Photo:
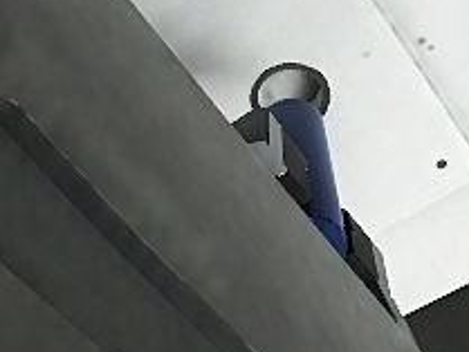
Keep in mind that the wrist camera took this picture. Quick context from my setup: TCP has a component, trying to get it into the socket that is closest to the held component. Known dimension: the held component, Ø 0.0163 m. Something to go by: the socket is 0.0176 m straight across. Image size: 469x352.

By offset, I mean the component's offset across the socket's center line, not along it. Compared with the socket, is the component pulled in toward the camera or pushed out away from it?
Pulled in
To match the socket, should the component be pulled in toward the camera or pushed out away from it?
Pushed out
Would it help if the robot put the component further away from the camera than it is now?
Yes
